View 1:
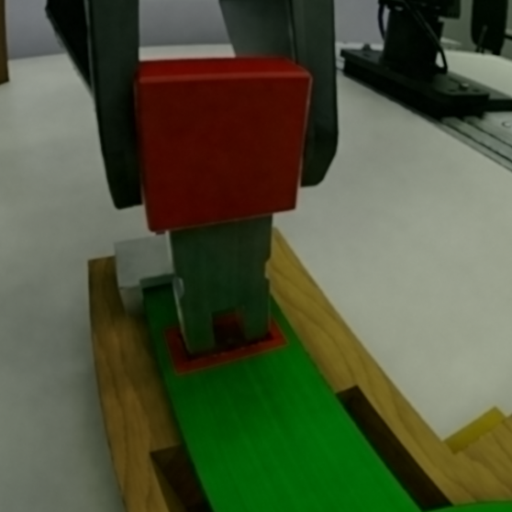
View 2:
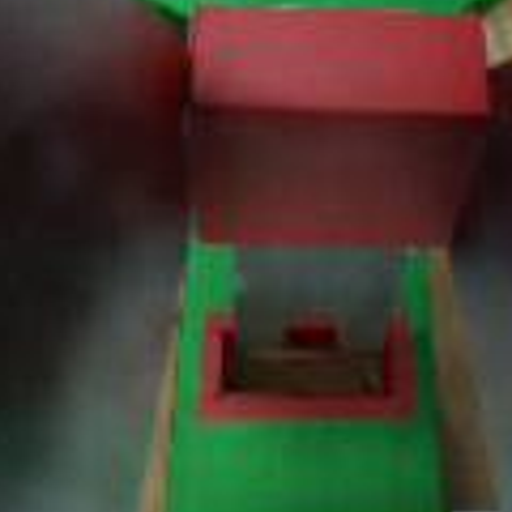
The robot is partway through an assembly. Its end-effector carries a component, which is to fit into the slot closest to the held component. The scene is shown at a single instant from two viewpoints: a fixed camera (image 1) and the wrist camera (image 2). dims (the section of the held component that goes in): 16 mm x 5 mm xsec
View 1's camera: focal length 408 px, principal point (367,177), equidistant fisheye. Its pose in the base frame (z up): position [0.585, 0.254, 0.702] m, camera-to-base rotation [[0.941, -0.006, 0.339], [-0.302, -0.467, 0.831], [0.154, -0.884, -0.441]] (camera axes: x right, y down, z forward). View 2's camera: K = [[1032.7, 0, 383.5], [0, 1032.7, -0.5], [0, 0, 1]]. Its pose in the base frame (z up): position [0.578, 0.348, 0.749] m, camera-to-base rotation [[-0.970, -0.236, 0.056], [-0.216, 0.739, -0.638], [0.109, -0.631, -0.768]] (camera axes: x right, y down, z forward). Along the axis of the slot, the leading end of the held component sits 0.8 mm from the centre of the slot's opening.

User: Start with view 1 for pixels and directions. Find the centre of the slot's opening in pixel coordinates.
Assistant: (224,337)
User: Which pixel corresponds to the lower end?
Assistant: (226,344)
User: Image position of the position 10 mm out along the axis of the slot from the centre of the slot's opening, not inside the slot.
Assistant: (220,302)
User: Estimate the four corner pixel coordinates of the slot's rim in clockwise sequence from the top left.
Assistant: (178,336), (259,316), (271,338), (186,361)
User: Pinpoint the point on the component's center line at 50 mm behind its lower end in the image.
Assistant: (220,80)
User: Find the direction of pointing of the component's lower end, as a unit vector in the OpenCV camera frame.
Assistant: [-0.17, 0.88, 0.44]
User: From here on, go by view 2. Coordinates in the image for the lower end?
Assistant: (309,338)
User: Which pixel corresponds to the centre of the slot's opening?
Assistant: (307,362)
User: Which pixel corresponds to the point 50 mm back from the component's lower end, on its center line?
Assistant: (340,71)
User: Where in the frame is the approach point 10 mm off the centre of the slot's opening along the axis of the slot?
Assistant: (312,327)
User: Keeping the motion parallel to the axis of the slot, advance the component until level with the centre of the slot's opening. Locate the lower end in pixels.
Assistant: (308,341)
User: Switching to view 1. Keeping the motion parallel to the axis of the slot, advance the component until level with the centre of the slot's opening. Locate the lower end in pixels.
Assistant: (227,346)
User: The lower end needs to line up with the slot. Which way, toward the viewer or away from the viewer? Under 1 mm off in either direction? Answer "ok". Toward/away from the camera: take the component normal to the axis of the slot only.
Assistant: Away
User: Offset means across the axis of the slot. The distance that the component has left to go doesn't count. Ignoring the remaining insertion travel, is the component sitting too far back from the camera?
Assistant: No.
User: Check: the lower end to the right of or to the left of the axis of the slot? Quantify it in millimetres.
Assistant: 0 mm
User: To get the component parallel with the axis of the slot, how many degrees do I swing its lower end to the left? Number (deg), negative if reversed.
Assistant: -1
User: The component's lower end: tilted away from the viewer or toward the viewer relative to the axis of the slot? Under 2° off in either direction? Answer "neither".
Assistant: neither
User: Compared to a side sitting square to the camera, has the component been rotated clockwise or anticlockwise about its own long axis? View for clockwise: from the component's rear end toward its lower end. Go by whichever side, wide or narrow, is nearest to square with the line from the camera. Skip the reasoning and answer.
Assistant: Anticlockwise
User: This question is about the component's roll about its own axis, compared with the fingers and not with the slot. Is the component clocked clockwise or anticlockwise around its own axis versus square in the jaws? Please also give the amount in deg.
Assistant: Anticlockwise, 1°
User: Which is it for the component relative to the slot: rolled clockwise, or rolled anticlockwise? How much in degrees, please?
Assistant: Clockwise, 1°
